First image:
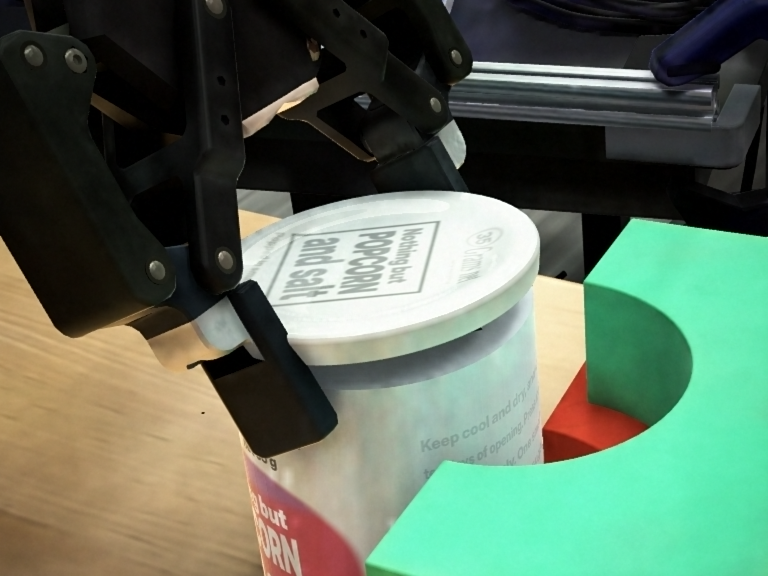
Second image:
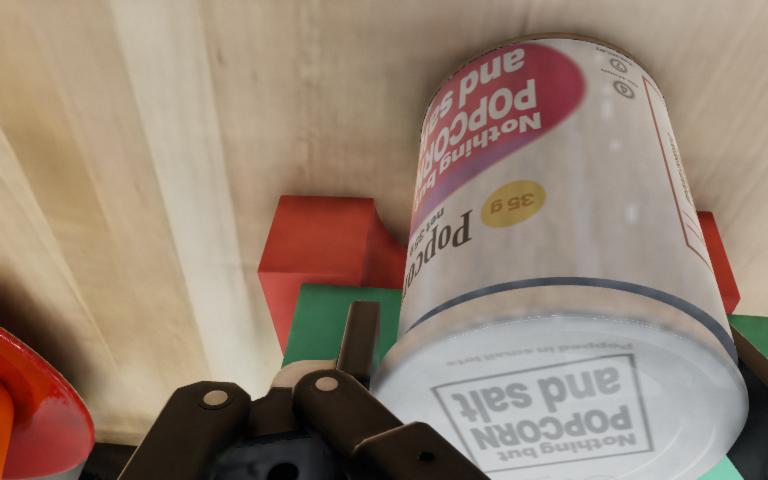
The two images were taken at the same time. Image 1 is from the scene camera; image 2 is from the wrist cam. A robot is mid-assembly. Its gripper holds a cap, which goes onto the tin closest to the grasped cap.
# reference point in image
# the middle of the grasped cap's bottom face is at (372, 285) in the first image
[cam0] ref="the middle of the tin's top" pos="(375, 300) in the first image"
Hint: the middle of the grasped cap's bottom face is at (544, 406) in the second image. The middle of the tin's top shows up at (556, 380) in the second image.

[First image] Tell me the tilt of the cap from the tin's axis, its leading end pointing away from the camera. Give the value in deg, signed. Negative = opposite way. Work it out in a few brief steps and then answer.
Leading end at (372, 285)
10 mm back along its center line: (365, 246)
If it were straight, that would be at (368, 247)
The difference has a component of 2.0 px away from the camera
At about 2.07 px/mm, that's 2.0 / 2.07 = 1.0 mm
Its rear end leans asin(1.0 / 10) = 6° that way, so its leading end points towards the camera
=> -6
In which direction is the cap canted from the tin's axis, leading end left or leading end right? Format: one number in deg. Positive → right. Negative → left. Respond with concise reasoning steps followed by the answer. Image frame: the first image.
Leading end at (372, 285)
10 mm back along its center line: (365, 246)
If it were straight, that would be at (368, 247)
The difference has a component of 2.7 px left
At about 4.36 px/mm, that's 2.7 / 4.36 = 0.6 mm
Its rear end leans asin(0.6 / 10) = 3° that way, so its leading end points right
=> 3
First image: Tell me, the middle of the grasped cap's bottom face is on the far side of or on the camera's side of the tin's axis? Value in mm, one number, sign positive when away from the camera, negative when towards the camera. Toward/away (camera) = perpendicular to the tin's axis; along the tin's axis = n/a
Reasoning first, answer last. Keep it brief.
The first image: leading end at (372, 285), tin at (375, 300)
The second image: leading end at (544, 406), tin at (556, 380)
Let g be the gap along the axis, d the offset away from the first image's camera, and s the offset to the right in the first image
s ≈ -0.3 mm
In the first image it looks 3.5 mm out along the axis: 0.86 g + 0.5 d = 3.5
In the second image it looks -3.1 mm across the axis (right is positive): 0.94 d + 0.33 s = -3.1
Solving: g = 5.9 mm, d = -3.2 mm
=> -3.2
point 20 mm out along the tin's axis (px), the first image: (366, 225)
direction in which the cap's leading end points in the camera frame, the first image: [0.17, 0.90, 0.41]
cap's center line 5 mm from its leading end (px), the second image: (547, 425)
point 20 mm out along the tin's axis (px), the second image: (563, 465)
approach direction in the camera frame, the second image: [0.11, -0.74, 0.67]
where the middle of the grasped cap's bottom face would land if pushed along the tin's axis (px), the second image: (543, 382)
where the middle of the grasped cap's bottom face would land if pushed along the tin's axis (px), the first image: (375, 307)
